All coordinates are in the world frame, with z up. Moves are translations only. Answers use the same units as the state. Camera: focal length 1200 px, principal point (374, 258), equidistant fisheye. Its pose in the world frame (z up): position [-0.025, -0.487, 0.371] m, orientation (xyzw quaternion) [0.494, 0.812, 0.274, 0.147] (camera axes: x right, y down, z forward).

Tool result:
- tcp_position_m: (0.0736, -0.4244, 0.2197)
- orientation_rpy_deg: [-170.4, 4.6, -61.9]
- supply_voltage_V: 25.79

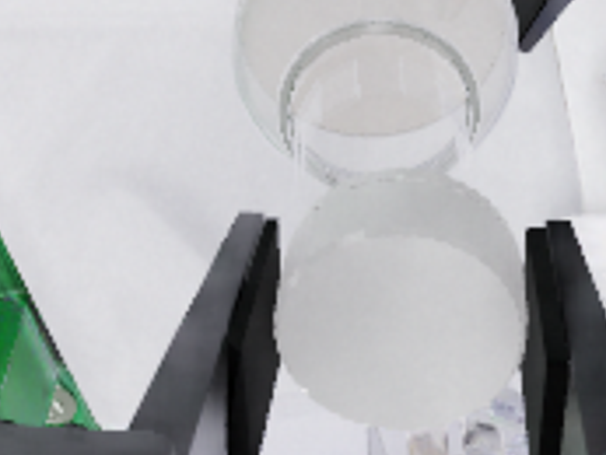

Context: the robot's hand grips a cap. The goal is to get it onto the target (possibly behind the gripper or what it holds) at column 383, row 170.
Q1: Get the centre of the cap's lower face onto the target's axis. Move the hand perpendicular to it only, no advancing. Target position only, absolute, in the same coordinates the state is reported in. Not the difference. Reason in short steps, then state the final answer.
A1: Now at (0.0736, -0.4244, 0.2197)
Move by (0.0010, -0.0019, 0.0000)
x: 0.0736 + 0.0010 = 0.0746
y: -0.4244 - 0.0019 = -0.4263
z: 0.2197 + 0.0000 = 0.2197
=> (0.0746, -0.4263, 0.2197)
